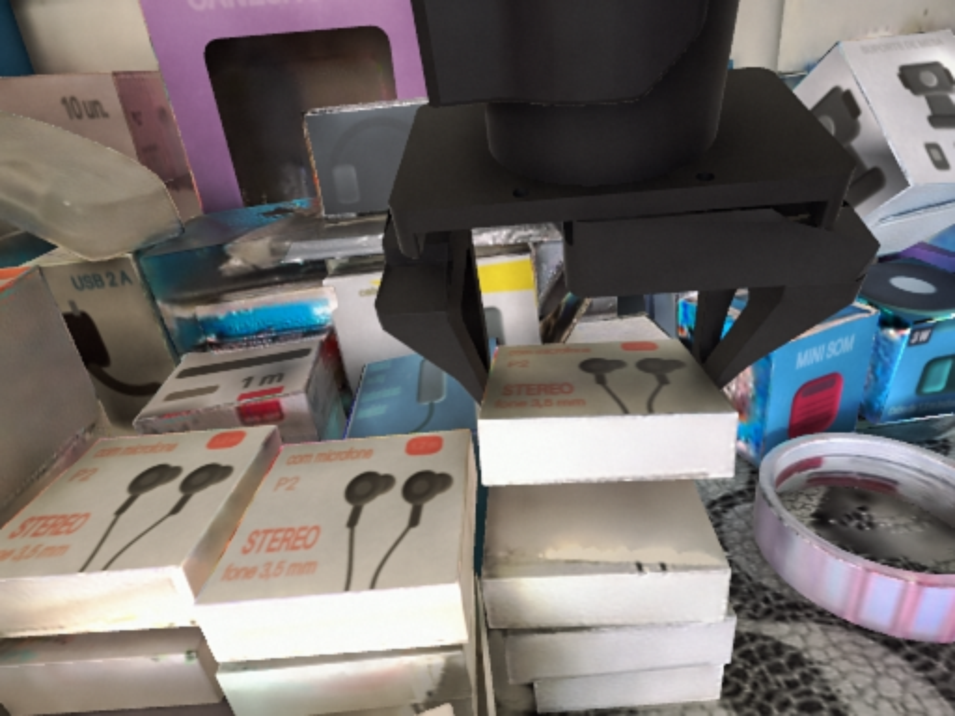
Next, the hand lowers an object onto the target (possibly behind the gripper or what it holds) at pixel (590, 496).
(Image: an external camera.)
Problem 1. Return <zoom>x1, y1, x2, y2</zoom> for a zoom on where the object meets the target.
<zoom>370, 256, 830, 716</zoom>
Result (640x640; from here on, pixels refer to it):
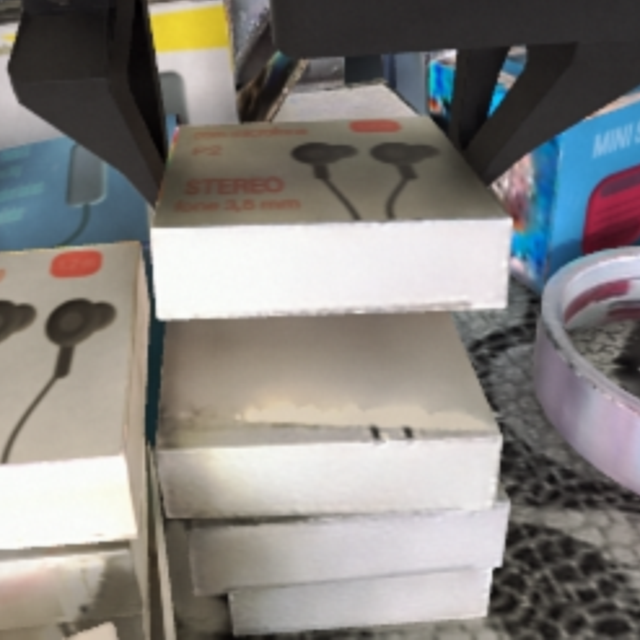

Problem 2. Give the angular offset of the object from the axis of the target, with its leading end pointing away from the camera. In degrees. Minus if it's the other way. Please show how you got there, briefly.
Leading end at (312, 244)
20 mm back along its center line: (311, 174)
If it were straight, that would be at (309, 179)
The difference has a component of 5.6 px away from the camera
At about 1.91 px/mm, that's 5.6 / 1.91 = 2.9 mm
Its top leans asin(2.9 / 20) = 8° that way, so its leading end points towards the camera
So: -8

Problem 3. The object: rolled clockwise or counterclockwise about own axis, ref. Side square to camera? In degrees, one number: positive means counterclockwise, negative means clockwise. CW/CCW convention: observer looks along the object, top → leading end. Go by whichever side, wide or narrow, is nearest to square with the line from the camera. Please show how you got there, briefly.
Across its leading end, its midline runs from (169, 247) to (460, 240)
Square to the camera, that would run from (170, 242) to (463, 246)
So it's rolled about 5° counterclockwise
So: 5

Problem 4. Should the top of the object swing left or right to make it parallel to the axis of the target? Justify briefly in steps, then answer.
Leading end at (312, 244)
20 mm back along its center line: (311, 174)
If it were straight, that would be at (309, 179)
The difference has a component of 2.3 px right
At about 3.96 px/mm, that's 2.3 / 3.96 = 0.6 mm
Its top leans asin(0.6 / 20) = 2° that way, so its leading end points left
So: Left

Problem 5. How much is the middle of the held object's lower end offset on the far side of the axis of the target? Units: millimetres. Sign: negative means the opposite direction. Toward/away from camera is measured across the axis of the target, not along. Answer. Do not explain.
15.2
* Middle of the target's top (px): (306, 334)
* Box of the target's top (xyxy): [153, 245, 506, 452]
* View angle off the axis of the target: 50°
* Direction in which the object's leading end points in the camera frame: [0.08, 0.95, 0.31]

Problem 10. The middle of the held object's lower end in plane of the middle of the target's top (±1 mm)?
No
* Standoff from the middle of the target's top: 17.7 mm
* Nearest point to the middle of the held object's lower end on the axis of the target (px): (303, 279)
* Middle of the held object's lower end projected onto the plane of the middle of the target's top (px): (314, 297)
